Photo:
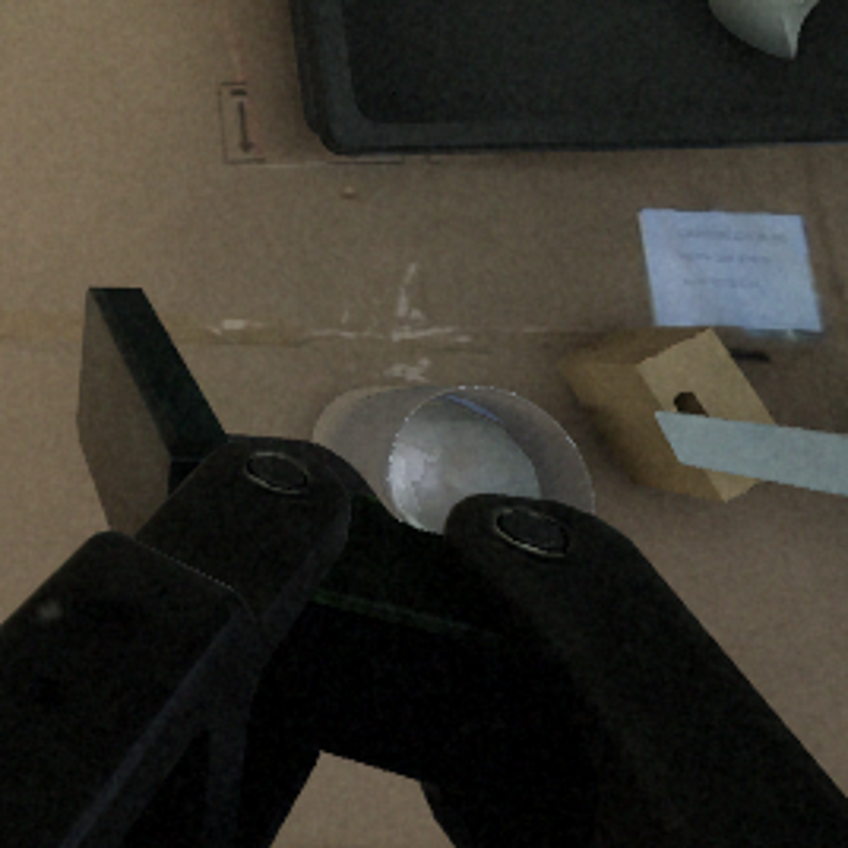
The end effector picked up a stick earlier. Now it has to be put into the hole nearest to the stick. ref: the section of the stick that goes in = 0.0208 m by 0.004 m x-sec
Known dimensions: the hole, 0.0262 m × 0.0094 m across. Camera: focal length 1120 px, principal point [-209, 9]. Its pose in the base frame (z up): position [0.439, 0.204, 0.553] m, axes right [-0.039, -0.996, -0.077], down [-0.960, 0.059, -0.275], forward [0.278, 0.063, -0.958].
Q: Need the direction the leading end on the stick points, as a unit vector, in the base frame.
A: [0.01, -0.02, -1.00]
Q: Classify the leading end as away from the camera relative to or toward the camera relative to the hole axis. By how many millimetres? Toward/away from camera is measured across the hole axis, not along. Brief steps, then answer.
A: Leading end at [671, 436], hole at [700, 425]
Gap along the axis ≈ 1.5 mm
Pushed straight in, it lands at [668, 436]
Its miss has a component of 34.0 px toward the camera
Scale that way ≈ 2.74 px/mm
Offset = 34.0 / 2.74 = 12.4 mm
Final answer: 12.4 mm toward
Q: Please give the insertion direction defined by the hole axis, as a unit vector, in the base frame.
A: [0.00, 0.00, -1.00]
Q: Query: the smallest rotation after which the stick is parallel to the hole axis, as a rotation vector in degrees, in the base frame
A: [1, 0, 0]
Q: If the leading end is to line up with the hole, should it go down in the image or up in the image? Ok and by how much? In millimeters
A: 5.9 mm up
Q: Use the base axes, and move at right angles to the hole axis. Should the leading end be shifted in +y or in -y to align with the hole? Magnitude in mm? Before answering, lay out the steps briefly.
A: Move down in the image ≈ -5.9 mm, along [-0.99, 0.16, 0.00]
Move away from the camera ≈ 12.4 mm, along [-0.16, -0.99, 0.00]
y: -5.9 × 0.16 + 12.4 × -0.99 = -13.2 mm
Final answer: 13.2 mm -y
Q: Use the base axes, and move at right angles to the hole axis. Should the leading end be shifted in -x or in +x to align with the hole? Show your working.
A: Move down in the image ≈ -5.9 mm, along [-0.99, 0.16, 0.00]
Move away from the camera ≈ 12.4 mm, along [-0.16, -0.99, 0.00]
x: -5.9 × -0.99 + 12.4 × -0.16 = 3.9 mm
Final answer: +x
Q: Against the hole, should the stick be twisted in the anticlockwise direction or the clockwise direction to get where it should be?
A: anticlockwise
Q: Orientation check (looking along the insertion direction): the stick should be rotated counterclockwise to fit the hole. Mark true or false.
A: True
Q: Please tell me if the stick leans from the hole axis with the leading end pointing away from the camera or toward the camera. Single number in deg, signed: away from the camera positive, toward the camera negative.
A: +1
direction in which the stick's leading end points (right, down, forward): [0.10, 0.27, 0.96]
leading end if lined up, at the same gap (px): [703, 425]
